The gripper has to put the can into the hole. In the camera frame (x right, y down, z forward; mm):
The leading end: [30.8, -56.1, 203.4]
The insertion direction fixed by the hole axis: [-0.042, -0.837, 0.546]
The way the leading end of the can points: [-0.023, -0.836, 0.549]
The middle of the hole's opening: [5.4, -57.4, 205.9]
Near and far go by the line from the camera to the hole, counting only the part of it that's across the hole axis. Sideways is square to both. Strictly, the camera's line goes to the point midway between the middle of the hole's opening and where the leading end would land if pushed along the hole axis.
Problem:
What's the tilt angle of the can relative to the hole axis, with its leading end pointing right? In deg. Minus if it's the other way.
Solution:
1

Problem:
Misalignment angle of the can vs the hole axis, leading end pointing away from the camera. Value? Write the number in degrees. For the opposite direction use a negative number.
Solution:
0

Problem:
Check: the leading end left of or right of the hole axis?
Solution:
right
